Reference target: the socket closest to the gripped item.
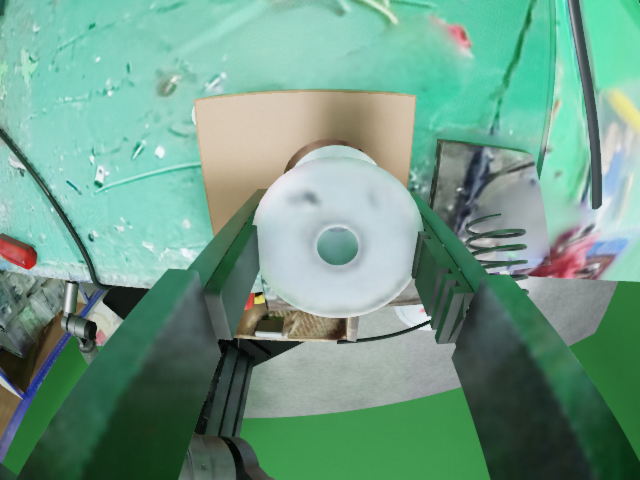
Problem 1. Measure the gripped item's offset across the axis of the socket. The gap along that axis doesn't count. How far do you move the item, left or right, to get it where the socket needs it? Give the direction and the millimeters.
2.4 mm left

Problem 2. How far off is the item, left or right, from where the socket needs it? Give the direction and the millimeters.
2.4 mm right

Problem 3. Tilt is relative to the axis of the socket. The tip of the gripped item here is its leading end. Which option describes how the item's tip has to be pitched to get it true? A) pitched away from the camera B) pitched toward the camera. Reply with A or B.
B

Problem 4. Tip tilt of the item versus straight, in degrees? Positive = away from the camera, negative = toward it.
+11°
